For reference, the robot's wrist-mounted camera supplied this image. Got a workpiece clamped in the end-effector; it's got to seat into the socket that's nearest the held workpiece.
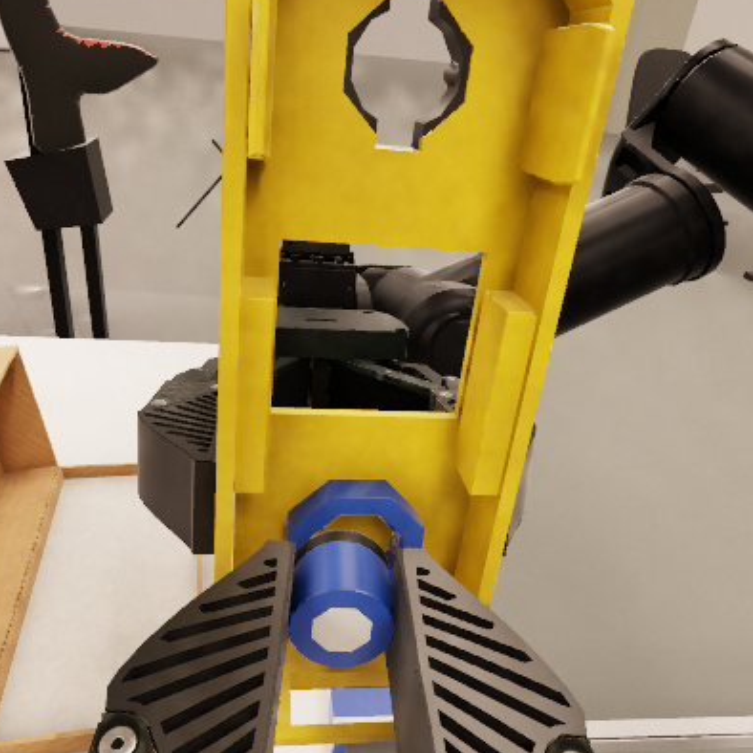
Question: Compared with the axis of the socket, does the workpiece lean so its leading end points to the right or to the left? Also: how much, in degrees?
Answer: 6° right
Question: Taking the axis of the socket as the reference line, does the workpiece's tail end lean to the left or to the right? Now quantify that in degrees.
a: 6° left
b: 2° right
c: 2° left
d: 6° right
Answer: a
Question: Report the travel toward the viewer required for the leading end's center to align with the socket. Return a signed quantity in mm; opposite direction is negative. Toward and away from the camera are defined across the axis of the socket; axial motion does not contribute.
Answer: -12.9
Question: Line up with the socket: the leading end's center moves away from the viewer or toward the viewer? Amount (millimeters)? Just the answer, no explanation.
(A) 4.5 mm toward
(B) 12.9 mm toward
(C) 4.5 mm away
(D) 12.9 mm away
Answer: D
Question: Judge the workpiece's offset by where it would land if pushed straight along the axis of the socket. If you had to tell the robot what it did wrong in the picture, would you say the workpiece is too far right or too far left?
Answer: I'd say it's too far left.
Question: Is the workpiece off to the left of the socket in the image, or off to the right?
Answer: It's off to the left.
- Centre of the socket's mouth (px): (354, 553)
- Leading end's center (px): (340, 561)
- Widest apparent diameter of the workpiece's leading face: 90 px
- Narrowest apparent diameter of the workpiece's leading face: 70 px
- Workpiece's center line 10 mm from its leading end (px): (340, 594)
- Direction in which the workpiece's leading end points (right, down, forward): [-0.02, -0.39, 0.92]
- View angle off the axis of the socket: 42°
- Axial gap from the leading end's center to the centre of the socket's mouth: 15.7 mm
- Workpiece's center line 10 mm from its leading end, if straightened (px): (345, 593)
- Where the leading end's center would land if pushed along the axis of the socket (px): (333, 517)
